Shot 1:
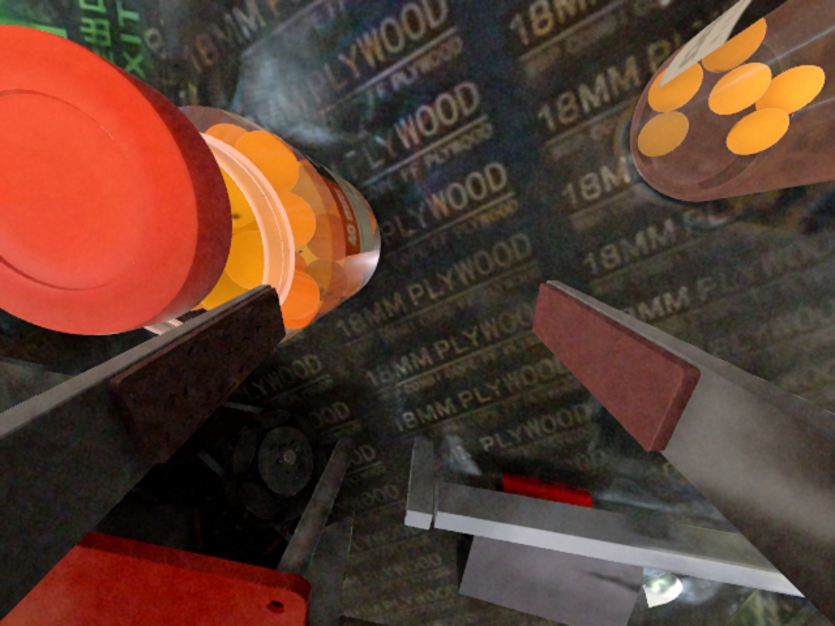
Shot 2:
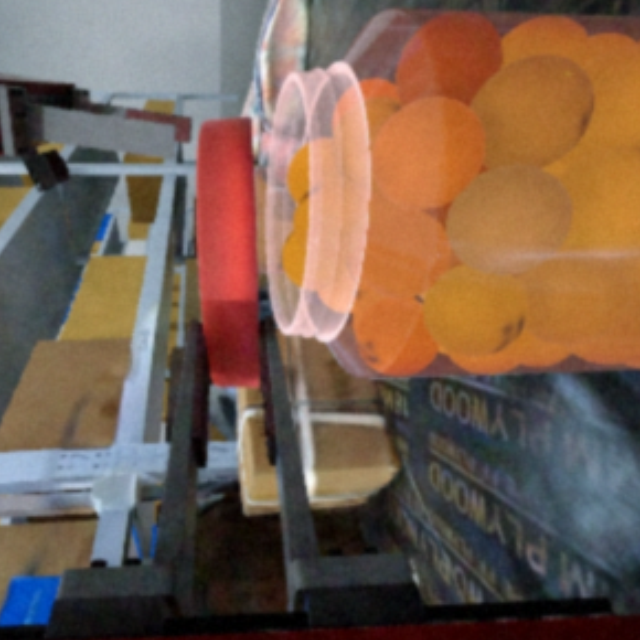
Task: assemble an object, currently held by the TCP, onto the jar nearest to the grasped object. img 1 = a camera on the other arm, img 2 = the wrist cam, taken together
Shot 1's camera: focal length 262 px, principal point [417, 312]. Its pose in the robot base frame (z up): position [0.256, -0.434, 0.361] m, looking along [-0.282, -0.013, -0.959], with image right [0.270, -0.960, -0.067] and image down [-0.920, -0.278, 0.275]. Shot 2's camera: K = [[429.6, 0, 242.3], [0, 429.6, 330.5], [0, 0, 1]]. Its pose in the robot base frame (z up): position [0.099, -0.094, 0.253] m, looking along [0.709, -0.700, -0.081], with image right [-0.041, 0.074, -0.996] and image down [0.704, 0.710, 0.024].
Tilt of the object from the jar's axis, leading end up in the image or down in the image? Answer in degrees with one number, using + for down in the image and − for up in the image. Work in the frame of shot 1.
3

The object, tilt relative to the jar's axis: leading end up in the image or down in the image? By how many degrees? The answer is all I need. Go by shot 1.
down, 3 degrees

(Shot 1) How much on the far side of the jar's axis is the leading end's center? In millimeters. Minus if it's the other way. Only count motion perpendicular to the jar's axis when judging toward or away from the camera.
13.5

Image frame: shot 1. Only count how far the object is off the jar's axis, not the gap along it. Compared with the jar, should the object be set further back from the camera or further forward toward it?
Further forward

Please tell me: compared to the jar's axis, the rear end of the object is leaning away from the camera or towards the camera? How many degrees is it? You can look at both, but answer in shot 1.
towards, 4 degrees

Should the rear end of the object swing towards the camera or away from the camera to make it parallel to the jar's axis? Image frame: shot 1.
away
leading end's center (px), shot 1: [105, 206]
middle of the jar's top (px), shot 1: [167, 244]
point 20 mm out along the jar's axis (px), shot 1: [129, 245]
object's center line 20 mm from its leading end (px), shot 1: [52, 198]
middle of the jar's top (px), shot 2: [282, 213]
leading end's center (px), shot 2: [254, 258]
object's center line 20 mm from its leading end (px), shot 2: [213, 260]
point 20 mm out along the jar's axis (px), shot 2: [242, 213]
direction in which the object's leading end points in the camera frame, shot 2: [1.00, -0.03, -0.01]
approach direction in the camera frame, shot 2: [1.00, -0.02, 0.08]
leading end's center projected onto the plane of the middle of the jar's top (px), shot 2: [284, 258]
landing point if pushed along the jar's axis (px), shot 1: [137, 209]
